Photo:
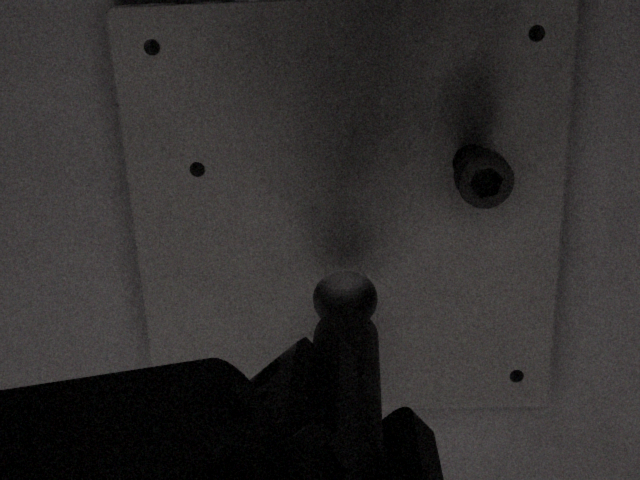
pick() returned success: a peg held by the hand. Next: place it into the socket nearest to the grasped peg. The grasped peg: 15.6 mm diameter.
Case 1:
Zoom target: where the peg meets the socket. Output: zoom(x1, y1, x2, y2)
zoom(260, 220, 420, 380)
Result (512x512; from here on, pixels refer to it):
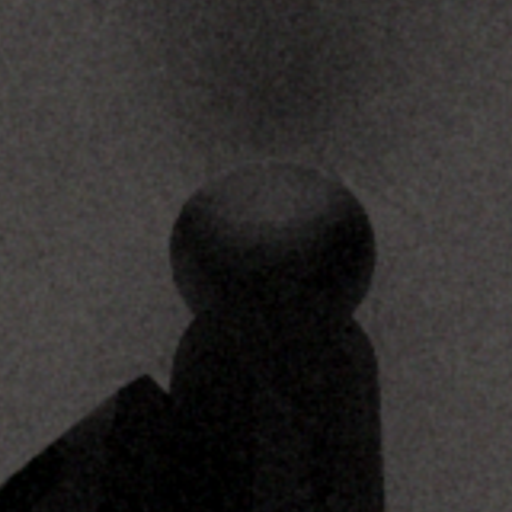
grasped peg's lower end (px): [275, 375]
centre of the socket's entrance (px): [272, 254]
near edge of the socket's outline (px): [273, 159]
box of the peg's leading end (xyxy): [172, 282, 378, 465]
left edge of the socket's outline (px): [170, 253]
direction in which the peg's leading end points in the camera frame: [0.05, -0.35, 0.93]
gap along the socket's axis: 18.5 mm
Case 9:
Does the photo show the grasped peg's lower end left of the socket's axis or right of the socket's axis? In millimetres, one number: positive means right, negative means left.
+0.3
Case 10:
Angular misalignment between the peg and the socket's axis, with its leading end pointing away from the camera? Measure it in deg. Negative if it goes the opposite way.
-1
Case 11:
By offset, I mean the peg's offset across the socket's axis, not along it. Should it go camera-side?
Yes.
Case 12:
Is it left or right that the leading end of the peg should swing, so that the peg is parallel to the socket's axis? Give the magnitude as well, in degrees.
left, 1 degree
